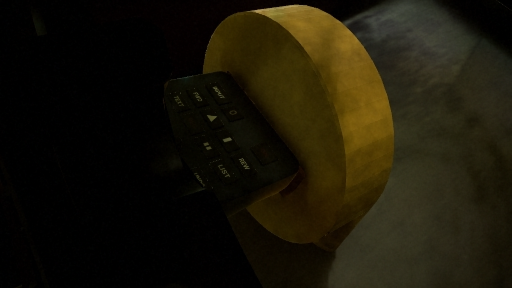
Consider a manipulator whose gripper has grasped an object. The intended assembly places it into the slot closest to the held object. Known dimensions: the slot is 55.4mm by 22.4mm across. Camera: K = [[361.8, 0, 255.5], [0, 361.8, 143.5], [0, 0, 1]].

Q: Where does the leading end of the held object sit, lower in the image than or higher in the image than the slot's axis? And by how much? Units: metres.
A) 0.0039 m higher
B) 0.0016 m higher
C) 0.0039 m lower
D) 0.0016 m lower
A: B
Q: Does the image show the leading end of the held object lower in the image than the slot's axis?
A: no
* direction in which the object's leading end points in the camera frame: [0.80, -0.27, 0.54]
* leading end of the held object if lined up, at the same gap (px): [253, 135]
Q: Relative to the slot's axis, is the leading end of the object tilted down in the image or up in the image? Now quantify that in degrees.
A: 1.1 deg down
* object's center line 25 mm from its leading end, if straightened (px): [199, 149]
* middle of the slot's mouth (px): [256, 134]
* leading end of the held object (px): [257, 130]
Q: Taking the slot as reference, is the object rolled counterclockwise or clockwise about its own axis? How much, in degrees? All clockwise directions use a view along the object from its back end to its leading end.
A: 0.2 deg counterclockwise
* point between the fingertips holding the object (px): [29, 223]
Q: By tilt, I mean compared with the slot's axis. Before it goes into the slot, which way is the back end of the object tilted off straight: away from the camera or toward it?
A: The back end is tilted 3.1° toward the camera.
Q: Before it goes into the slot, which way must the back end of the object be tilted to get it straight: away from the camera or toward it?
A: The back end must be tilted 3.1° away from the camera.
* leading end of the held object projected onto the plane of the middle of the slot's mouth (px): [260, 129]
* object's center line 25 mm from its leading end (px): [200, 147]
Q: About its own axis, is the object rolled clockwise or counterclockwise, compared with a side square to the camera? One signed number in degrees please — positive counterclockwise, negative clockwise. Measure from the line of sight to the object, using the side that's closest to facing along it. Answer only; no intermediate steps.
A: 32.8
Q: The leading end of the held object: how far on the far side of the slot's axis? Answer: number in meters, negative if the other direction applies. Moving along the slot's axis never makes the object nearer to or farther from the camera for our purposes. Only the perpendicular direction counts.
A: -0.0044
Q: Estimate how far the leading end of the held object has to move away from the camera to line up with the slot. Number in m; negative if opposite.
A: 0.0044
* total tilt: 3.3 deg
